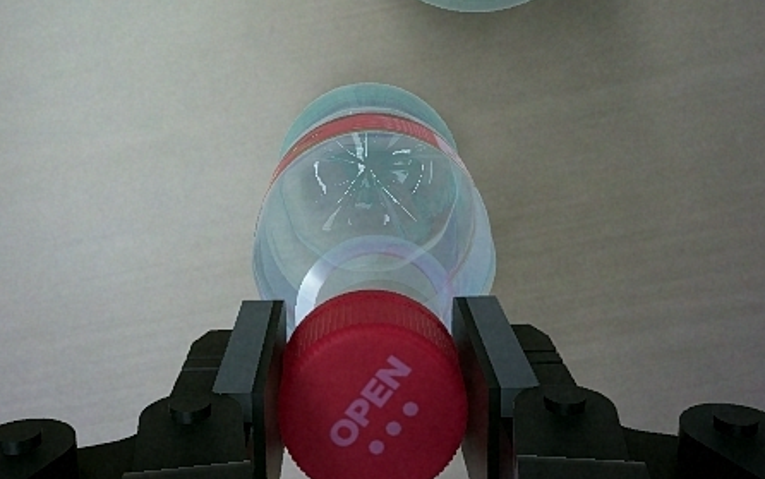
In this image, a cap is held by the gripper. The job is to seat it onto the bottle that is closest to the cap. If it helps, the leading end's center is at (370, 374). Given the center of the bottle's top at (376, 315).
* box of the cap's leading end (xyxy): [281, 289, 459, 456]
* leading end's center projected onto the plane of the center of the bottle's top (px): (368, 304)
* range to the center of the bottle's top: 18.8 cm
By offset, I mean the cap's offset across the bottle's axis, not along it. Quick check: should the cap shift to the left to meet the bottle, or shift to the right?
It should shift to the right.
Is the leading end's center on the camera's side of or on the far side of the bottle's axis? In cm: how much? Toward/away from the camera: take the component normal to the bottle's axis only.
camera's side, 0.24 cm
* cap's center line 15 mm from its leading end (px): (373, 417)
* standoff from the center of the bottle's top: 3.24 cm
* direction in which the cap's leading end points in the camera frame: [-0.02, -0.18, 0.98]
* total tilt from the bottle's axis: 1 degree
